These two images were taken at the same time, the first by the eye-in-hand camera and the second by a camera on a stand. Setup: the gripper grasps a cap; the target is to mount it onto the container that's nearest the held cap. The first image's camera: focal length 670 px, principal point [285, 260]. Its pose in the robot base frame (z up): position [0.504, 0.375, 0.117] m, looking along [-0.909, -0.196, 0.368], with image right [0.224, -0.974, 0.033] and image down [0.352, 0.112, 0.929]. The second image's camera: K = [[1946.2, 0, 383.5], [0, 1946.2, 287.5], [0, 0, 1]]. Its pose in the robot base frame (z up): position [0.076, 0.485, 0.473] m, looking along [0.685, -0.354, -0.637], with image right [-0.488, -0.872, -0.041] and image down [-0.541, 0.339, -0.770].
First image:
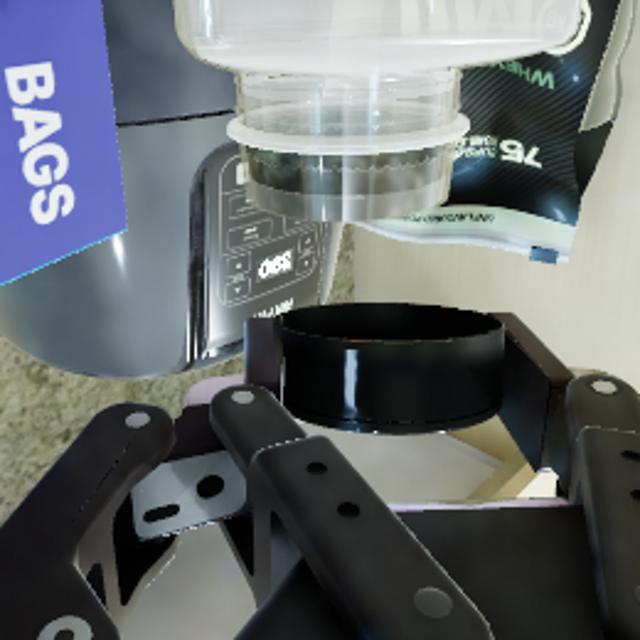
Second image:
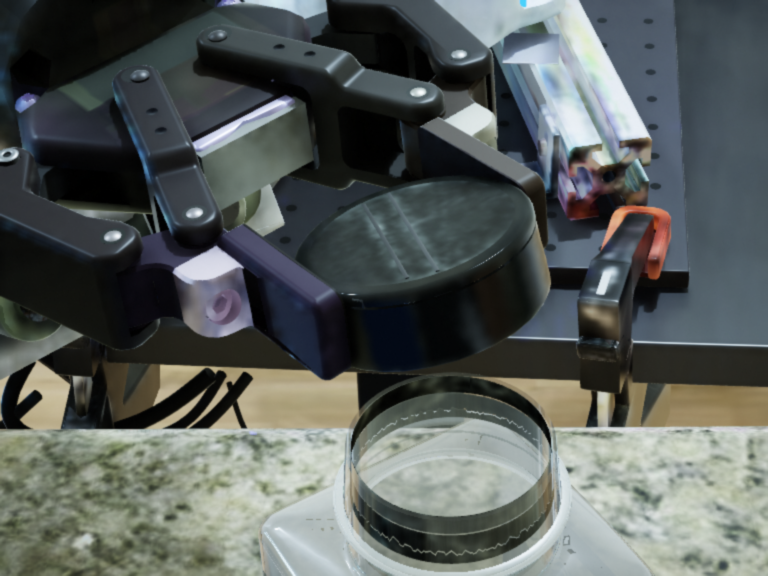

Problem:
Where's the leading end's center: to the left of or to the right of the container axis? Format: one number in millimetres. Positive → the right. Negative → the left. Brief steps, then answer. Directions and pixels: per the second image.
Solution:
Leading end at [432, 306], container at [450, 443]
Gap along the axis ≈ 28.0 mm
Pushed straight on, it lands at [435, 397]
Its miss has a component of 14.0 px to the left
Scale that way ≈ 4.32 px/mm
Offset = 14.0 / 4.32 = 3.2 mm
So: -3.2
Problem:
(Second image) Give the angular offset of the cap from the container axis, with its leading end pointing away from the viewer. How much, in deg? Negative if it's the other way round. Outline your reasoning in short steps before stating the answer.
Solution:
If it were straight, the cap would be seen about 50° from end-on
It's seen about 62° from end-on
Its tail end leans 62 - 50 = 12° away from the viewer, so its leading end points toward the viewer
So: -12
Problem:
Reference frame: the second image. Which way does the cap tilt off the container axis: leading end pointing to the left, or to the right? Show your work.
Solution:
Leading end at [432, 306]
10 mm back along its center line: [421, 268]
If it were straight, that would be at [431, 271]
The difference has a component of 9.4 px to the left
At about 4.49 px/mm, that's 9.4 / 4.49 = 2.1 mm
Its tail end leans asin(2.1 / 10) = 12° that way, so its leading end points to the right
So: Right
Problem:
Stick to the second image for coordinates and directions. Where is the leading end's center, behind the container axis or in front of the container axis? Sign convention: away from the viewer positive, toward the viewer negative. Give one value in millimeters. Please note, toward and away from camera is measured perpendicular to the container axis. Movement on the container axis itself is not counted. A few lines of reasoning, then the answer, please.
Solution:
The second image: leading end at [432, 306], container at [450, 443]
The first image: leading end at [384, 319], container at [346, 191]
Let g be the gap along the axis, d the offset away from the second image's camera, and s the offset to the right in the second image
s ≈ -3.2 mm
In the second image it looks 30.9 mm out along the axis: 0.72 g + 0.7 d = 30.9
In the first image it looks 30.5 mm out along the axis: 0.96 g + 0.18 d - 0.2 s = 30.5
Solving: g = 28.3 mm, d = 15.1 mm
So: 15.1
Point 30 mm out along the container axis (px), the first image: [346, 303]
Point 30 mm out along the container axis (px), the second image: [448, 344]
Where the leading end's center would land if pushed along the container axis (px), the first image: [387, 206]
